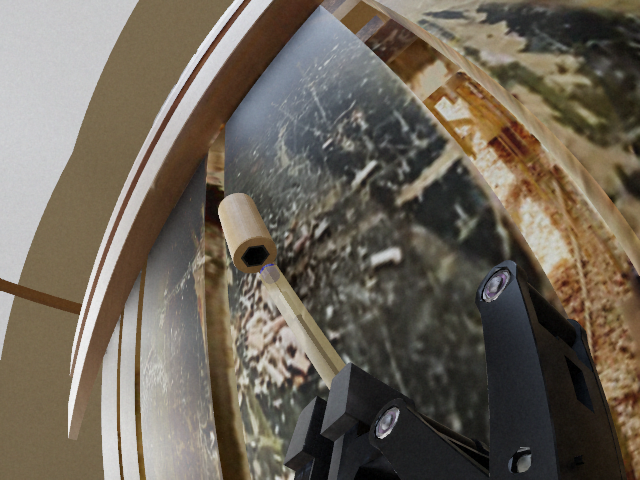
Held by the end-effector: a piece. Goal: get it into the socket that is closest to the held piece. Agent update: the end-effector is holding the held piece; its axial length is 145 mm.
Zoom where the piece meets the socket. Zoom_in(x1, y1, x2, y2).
zoom_in(170, 190, 350, 370)
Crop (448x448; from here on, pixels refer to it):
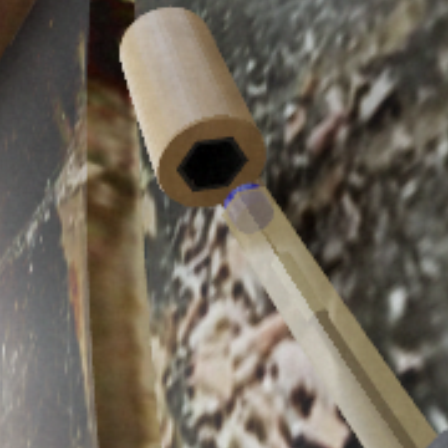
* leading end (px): (243, 198)
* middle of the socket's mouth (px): (212, 164)
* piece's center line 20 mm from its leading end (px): (310, 305)
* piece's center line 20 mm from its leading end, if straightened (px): (293, 309)
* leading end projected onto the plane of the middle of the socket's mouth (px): (213, 130)
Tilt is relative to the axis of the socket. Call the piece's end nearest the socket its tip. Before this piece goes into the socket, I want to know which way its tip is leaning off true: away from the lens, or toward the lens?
Toward the lens
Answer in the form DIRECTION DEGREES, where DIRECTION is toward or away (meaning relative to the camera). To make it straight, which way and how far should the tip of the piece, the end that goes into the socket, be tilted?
away 3
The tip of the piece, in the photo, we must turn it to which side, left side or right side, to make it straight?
right
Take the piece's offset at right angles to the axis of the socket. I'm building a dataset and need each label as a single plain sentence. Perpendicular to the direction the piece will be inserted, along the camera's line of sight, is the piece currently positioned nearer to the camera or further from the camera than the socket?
It is positioned nearer to the camera.
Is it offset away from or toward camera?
Toward
